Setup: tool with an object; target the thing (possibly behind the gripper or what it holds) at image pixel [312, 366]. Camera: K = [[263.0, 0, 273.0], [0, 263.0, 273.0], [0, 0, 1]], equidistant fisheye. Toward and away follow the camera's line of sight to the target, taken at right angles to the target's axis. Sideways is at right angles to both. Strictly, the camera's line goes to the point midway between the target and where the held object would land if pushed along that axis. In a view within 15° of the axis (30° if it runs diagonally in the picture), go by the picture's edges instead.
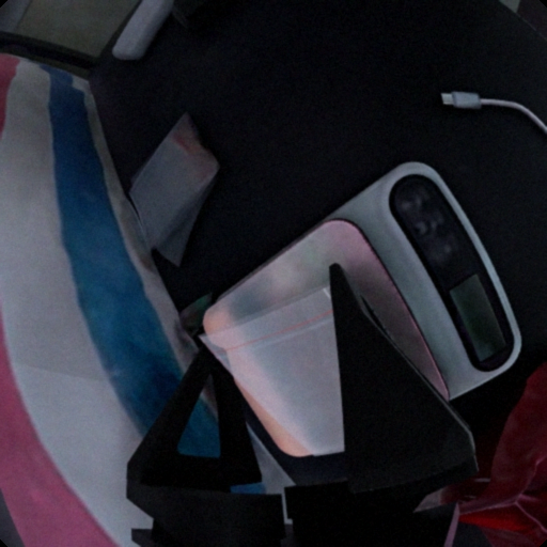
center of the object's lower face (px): [322, 391]
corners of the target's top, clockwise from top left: [195, 316], [345, 206], [456, 410], [286, 459]
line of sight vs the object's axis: 47°
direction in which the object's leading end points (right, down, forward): [0.29, -0.35, 0.89]
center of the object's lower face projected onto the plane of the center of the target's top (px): [332, 374]
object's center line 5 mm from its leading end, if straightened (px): [319, 396]
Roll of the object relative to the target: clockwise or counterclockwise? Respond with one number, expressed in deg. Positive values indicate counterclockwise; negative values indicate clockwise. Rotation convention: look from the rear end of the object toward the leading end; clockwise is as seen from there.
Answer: -2
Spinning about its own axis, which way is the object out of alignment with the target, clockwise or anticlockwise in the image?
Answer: It's out clockwise.
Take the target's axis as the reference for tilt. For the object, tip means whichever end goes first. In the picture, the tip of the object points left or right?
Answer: left
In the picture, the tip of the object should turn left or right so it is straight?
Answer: right
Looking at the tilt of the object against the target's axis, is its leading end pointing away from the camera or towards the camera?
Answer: towards
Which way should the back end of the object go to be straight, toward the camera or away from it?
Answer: Toward the camera, by 8°.
